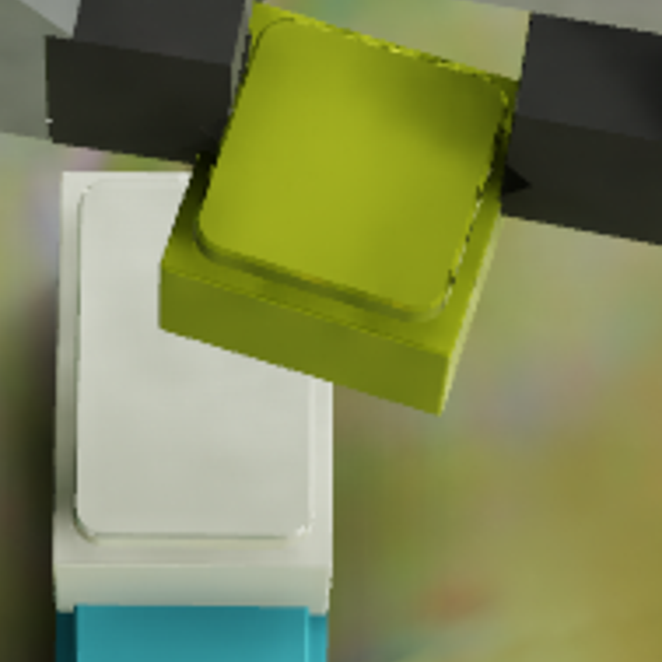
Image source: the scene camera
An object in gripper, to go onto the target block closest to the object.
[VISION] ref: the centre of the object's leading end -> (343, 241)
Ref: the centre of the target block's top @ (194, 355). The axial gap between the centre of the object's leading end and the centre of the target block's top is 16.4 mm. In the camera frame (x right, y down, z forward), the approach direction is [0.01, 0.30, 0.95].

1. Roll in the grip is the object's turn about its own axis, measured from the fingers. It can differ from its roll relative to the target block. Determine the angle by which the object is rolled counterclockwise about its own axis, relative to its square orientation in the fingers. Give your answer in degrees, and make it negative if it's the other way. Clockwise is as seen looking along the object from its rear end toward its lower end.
-8
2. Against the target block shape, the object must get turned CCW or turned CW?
CCW
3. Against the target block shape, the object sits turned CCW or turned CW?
CW
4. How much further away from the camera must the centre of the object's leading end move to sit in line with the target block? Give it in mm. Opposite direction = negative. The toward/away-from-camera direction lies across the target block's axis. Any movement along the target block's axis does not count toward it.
-1.2
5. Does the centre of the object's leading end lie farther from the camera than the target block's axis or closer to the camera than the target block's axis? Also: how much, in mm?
farther, 1.2 mm
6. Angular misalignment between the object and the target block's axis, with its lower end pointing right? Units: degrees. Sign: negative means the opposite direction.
0
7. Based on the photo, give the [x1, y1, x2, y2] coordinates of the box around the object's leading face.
[157, 69, 526, 417]
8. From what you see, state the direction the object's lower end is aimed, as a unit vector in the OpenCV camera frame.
[0.00, 0.31, 0.95]
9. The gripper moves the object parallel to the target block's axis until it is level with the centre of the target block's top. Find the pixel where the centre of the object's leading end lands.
(333, 343)
